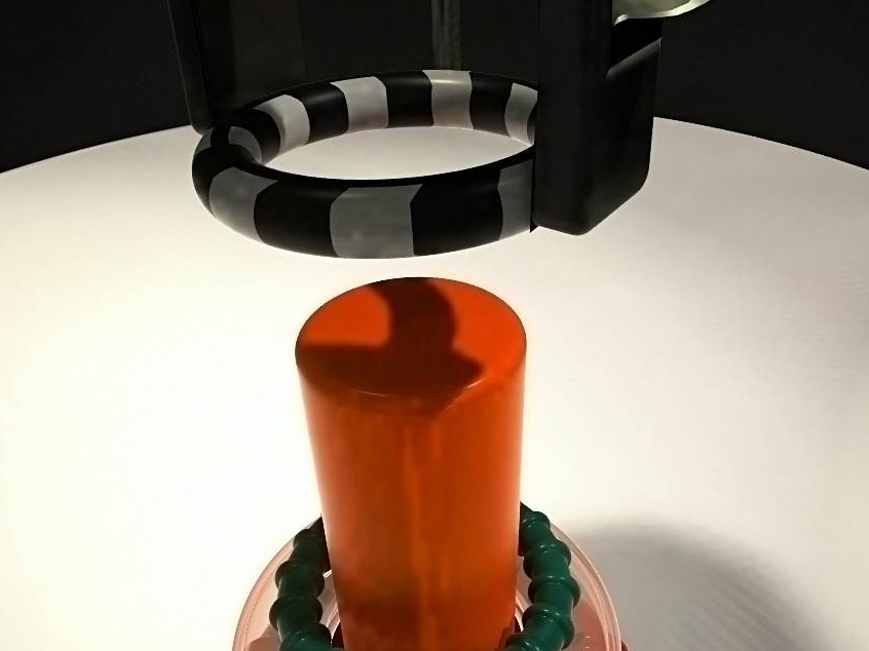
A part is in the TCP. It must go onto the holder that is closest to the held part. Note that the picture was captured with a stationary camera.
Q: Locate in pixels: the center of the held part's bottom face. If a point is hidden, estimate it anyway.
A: [399, 180]

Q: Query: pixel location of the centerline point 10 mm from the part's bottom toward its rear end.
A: [394, 117]

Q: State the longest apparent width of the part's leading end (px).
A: 377 px

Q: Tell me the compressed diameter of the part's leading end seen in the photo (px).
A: 146 px

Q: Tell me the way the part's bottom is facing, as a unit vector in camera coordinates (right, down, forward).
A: [0.04, 0.87, 0.49]

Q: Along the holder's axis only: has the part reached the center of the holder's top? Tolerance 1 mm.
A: No

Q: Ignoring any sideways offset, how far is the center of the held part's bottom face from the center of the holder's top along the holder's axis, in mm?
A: 28 mm

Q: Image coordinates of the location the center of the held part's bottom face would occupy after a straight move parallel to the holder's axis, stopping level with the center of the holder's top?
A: [409, 332]

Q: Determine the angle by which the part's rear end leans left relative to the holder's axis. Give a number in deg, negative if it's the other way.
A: 1

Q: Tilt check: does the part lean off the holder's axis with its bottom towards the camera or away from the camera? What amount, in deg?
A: 0 deg

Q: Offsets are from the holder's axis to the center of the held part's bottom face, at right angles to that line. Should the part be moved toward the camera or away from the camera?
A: away from the camera

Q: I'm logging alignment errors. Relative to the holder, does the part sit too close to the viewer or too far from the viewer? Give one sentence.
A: It sits too close to the viewer.

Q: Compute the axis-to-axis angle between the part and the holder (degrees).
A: 1 deg
